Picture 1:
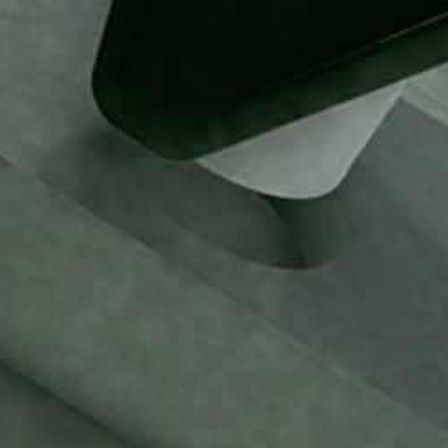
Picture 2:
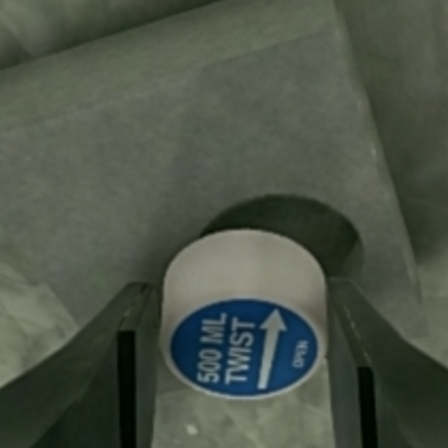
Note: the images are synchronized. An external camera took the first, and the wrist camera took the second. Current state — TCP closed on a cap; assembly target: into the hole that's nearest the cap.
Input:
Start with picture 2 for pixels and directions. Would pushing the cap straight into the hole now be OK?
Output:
Not yet. Move the cap 0.006 m to the right and 0.005 m toward the viewer. Then guide it straight in.

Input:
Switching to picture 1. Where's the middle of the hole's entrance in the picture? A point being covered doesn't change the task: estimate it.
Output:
(226, 166)

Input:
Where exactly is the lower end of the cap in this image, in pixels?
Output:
(231, 107)

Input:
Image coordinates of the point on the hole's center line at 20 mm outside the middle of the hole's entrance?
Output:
(319, 24)

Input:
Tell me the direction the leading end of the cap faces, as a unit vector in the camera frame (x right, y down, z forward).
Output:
[-0.45, 0.75, 0.48]

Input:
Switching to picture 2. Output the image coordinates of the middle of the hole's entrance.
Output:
(279, 260)

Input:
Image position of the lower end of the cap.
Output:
(245, 290)

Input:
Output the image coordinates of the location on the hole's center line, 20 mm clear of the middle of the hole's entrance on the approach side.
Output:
(280, 343)

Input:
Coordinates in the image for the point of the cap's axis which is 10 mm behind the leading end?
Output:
(244, 330)

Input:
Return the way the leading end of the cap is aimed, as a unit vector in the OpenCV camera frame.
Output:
[-0.02, -0.68, 0.74]

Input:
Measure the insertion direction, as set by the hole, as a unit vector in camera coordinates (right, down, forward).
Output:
[-0.01, -0.68, 0.73]

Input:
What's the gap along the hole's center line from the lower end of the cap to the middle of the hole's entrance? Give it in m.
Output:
0.003 m

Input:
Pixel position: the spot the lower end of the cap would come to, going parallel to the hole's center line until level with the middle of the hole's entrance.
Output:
(245, 280)

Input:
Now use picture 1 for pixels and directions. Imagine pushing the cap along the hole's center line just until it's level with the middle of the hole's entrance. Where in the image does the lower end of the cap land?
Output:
(220, 124)

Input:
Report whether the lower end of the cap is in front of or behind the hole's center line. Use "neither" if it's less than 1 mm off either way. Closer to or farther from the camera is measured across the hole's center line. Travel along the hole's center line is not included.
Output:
behind

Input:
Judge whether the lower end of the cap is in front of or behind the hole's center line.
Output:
behind

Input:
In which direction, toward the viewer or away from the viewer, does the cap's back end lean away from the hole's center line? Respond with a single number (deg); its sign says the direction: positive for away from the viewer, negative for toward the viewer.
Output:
-1

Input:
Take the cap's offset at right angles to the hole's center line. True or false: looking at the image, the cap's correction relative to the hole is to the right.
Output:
True
